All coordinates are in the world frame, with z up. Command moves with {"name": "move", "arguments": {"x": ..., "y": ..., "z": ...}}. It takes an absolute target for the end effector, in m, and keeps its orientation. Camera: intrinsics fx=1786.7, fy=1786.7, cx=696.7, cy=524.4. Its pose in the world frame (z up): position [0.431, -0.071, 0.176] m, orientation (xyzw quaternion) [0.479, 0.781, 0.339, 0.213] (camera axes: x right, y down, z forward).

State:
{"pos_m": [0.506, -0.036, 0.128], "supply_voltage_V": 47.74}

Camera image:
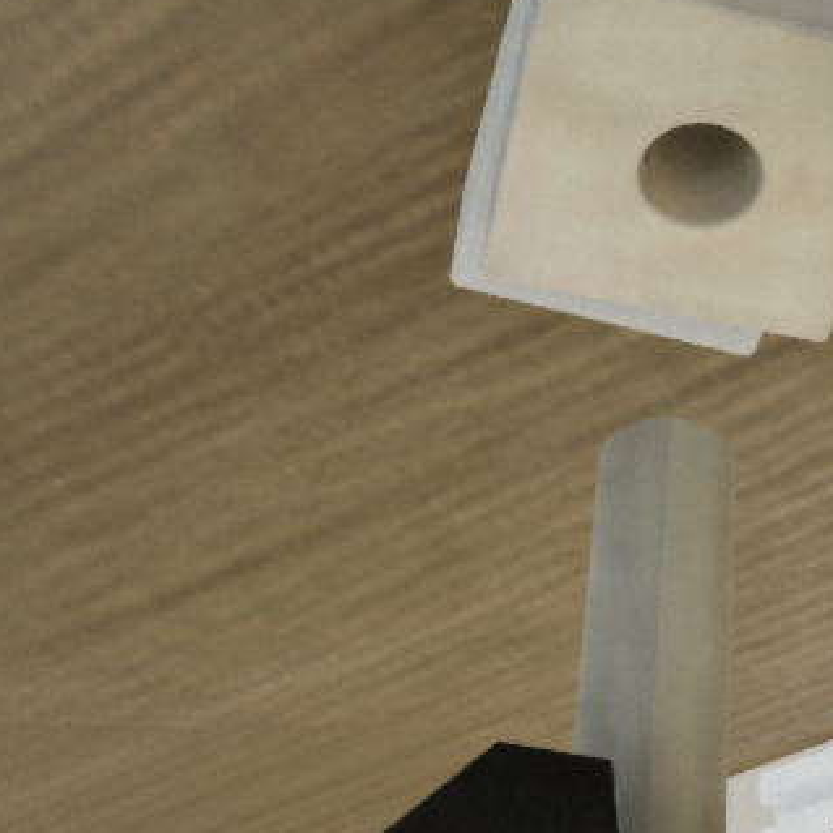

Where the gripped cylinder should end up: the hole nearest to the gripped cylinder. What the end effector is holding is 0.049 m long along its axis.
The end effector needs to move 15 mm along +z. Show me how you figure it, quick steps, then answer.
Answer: Now at [0.506, -0.036, 0.128]
Move by [0.000, 0.000, 0.015]
x: 0.506 + 0.000 = 0.506
y: -0.036 + 0.000 = -0.036
z: 0.128 + 0.015 = 0.143
Final answer: {"name": "move", "arguments": {"x": 0.506, "y": -0.036, "z": 0.143}}
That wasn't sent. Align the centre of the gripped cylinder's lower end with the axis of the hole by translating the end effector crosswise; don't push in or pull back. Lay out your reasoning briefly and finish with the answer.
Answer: Now at [0.506, -0.036, 0.128]
Move by [0.002, 0.003, 0.000]
x: 0.506 + 0.002 = 0.508
y: -0.036 + 0.003 = -0.033
z: 0.128 + 0.000 = 0.128
Final answer: {"name": "move", "arguments": {"x": 0.508, "y": -0.033, "z": 0.128}}
